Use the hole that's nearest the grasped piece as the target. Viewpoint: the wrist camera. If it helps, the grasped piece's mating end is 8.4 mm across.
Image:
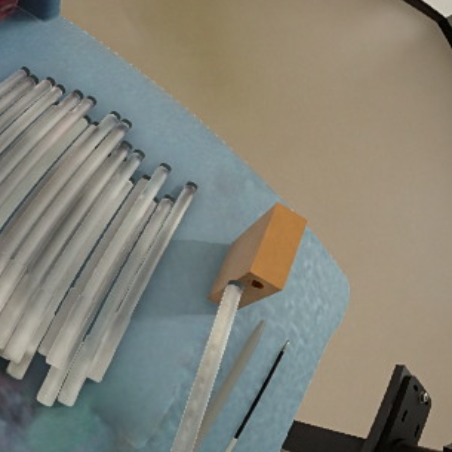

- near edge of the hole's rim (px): [257, 280]
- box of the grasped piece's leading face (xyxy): [227, 278, 243, 288]
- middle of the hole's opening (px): [255, 284]
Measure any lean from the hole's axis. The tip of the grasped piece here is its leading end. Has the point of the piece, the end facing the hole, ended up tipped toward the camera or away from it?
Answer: Away from it
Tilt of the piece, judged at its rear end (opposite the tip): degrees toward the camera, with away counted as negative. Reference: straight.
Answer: 13°
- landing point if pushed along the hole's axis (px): [240, 272]
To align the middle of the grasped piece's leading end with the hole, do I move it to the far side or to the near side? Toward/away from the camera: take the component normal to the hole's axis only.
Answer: far side
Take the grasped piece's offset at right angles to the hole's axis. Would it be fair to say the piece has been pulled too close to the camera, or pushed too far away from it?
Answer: pulled
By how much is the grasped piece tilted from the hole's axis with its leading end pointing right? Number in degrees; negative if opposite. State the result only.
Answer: -5
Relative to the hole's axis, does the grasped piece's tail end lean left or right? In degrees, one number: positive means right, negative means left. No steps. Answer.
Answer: +5
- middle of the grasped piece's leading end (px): [235, 283]
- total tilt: 14°
